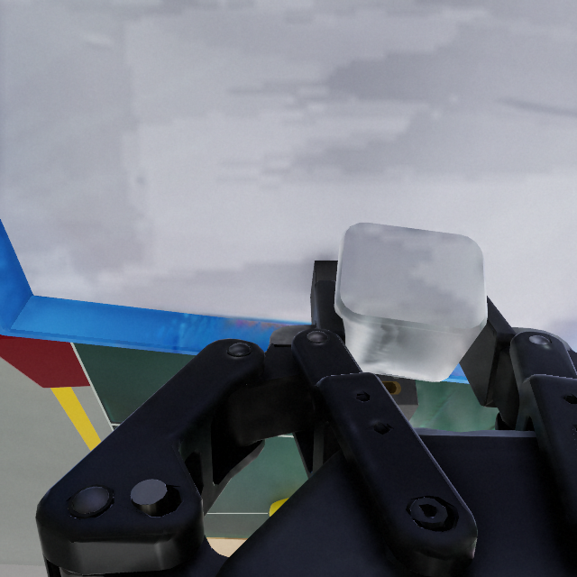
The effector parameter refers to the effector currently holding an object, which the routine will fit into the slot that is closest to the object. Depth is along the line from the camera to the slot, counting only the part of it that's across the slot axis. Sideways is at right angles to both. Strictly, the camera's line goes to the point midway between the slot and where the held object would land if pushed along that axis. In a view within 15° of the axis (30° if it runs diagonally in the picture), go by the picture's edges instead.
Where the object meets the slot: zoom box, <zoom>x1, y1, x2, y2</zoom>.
<zoom>260, 200, 480, 420</zoom>
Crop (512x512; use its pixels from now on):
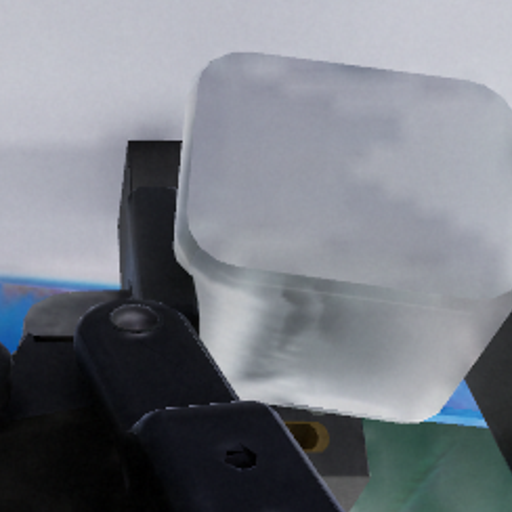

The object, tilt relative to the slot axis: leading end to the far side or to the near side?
Far side

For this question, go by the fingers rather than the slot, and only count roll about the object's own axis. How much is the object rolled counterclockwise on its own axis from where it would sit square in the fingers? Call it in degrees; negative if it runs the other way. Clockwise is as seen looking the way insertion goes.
-5
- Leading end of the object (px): (261, 402)
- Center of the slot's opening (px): (252, 437)
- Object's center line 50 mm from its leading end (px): (313, 285)
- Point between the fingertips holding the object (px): (309, 249)
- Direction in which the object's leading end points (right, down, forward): [0.00, 0.45, 0.89]

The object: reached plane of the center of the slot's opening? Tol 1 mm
No
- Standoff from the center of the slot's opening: 15 mm
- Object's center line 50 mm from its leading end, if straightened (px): (319, 249)
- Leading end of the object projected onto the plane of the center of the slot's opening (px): (248, 436)
